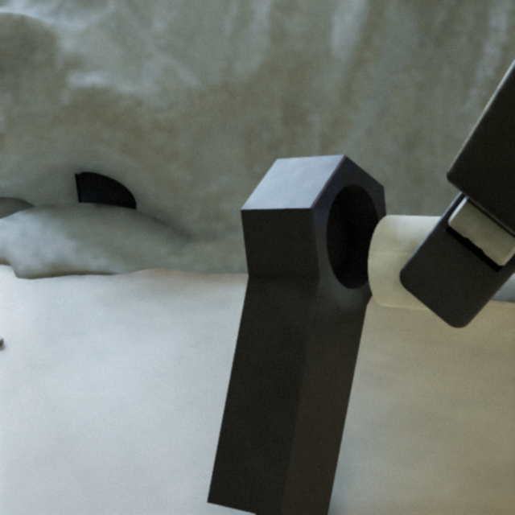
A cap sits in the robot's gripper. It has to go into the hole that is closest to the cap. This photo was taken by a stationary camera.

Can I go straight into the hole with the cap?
No. Swing the cap's rear end 3° toward the top of the picture and 4° toward the viewer, pivoting on its leading end. Move the cap 7 mm toward the top of the picture and 6 mm toward the viewer. Then slide it straight in.
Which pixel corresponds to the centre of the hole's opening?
(354, 236)
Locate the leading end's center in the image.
(387, 260)
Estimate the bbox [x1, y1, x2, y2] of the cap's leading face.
[367, 215, 406, 305]
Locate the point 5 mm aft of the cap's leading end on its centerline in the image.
(404, 261)
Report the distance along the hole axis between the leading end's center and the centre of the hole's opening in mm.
7 mm
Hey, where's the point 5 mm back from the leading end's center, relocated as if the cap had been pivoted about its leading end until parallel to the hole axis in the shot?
(403, 261)
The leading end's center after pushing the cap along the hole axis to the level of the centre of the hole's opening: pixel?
(364, 260)
